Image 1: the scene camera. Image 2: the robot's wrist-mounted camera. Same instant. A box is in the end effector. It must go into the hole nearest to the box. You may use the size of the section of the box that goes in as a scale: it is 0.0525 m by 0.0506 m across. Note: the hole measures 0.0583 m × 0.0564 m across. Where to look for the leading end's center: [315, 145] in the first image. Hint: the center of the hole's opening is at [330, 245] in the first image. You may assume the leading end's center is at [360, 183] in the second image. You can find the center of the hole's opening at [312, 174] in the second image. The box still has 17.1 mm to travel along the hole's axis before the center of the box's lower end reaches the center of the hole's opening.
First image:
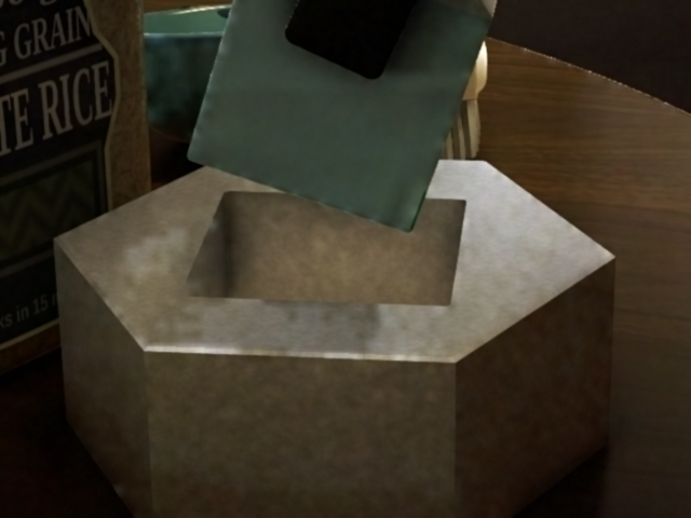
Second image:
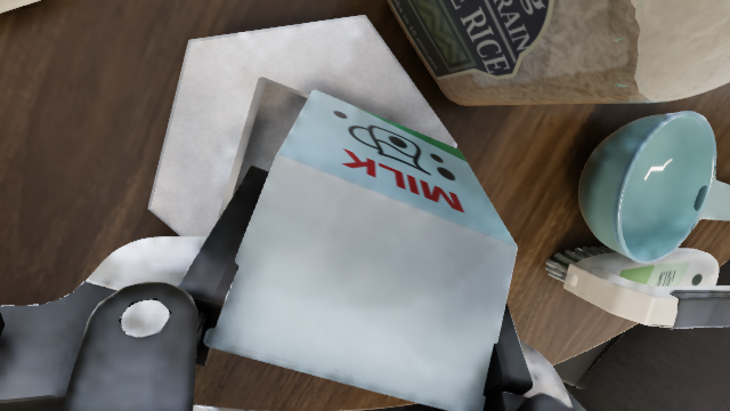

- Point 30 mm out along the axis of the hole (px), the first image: [328, 115]
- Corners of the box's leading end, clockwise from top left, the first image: [229, 61], [434, 132], [409, 238], [184, 160]
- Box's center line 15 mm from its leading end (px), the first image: [335, 88]
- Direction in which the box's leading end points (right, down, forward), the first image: [-0.29, 0.82, 0.50]
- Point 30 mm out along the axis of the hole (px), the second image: [317, 191]
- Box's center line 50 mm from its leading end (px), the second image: [356, 282]
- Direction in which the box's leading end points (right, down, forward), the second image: [0.01, -0.51, 0.86]
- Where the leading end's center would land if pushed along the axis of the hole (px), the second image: [352, 175]
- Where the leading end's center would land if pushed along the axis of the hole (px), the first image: [317, 217]

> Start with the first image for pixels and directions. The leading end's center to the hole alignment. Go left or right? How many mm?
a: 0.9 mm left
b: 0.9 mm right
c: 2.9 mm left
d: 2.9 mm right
d

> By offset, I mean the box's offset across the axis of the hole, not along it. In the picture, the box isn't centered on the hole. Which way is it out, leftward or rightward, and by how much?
Leftward, 2.9 mm

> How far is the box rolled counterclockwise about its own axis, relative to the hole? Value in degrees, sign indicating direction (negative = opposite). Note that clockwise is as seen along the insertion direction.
-1

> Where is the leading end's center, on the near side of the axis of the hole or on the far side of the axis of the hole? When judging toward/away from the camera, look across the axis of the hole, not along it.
Far side

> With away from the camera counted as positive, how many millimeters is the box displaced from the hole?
15.8 mm

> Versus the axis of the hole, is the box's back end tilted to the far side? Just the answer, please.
No

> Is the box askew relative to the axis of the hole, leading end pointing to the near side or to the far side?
Far side

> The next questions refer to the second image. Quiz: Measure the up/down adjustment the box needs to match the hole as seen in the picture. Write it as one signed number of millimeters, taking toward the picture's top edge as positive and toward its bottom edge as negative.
+0.7 mm

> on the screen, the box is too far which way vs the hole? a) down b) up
a

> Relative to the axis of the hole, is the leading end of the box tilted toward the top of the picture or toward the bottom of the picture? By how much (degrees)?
Up, 16°

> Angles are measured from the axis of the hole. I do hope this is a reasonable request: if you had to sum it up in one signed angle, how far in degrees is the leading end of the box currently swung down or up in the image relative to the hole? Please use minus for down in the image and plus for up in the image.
+16°
